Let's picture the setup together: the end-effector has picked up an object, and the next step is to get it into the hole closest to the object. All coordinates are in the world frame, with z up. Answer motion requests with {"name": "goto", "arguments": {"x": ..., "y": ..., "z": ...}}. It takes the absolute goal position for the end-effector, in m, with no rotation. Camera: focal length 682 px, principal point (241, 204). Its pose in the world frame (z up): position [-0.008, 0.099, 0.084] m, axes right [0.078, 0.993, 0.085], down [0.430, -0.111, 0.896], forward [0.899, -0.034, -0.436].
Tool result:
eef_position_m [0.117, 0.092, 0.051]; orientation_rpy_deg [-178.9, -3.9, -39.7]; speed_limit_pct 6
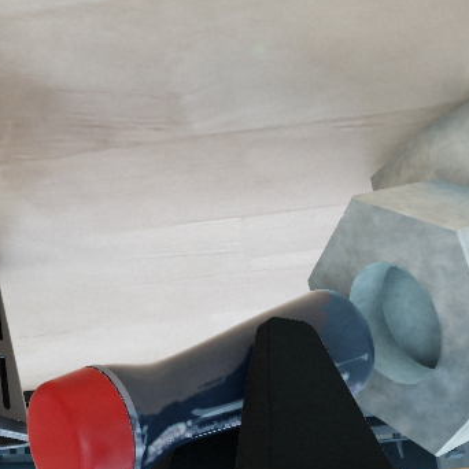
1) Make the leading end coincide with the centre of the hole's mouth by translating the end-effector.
{"name": "goto", "arguments": {"x": 0.115, "y": 0.105, "z": 0.049}}
